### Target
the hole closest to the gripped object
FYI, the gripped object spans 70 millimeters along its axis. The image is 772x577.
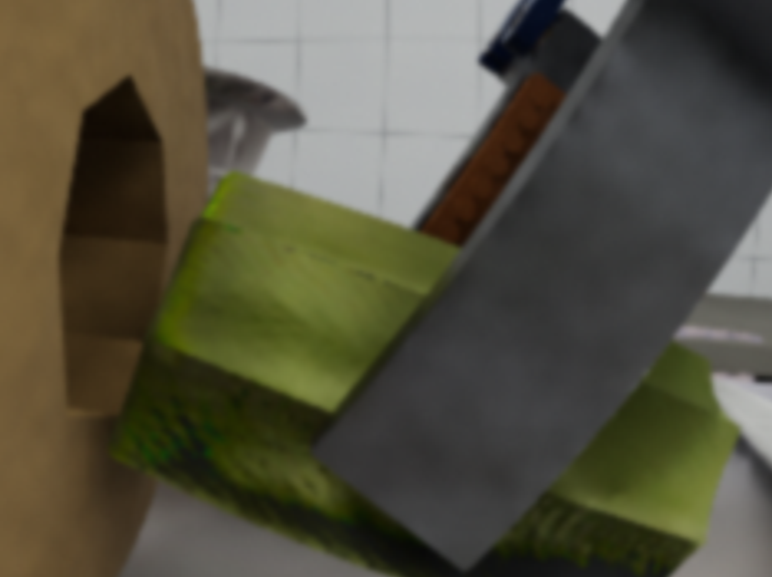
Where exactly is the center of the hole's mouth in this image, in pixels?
(121, 254)

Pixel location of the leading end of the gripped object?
(170, 316)

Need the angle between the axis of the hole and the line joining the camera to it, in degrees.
72

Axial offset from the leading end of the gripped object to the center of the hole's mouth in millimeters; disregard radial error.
5.6 mm

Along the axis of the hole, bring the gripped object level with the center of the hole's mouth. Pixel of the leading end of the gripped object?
(128, 311)

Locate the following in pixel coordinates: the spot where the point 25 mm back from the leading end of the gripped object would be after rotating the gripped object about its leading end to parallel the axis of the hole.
(371, 335)

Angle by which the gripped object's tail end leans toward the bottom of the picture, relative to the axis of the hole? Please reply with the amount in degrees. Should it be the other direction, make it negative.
16

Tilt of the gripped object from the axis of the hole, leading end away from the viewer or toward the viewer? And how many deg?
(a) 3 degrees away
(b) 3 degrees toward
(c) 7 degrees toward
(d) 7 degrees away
c

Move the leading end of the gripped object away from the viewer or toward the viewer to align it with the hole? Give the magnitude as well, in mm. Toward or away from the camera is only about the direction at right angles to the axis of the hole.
5.3 mm toward
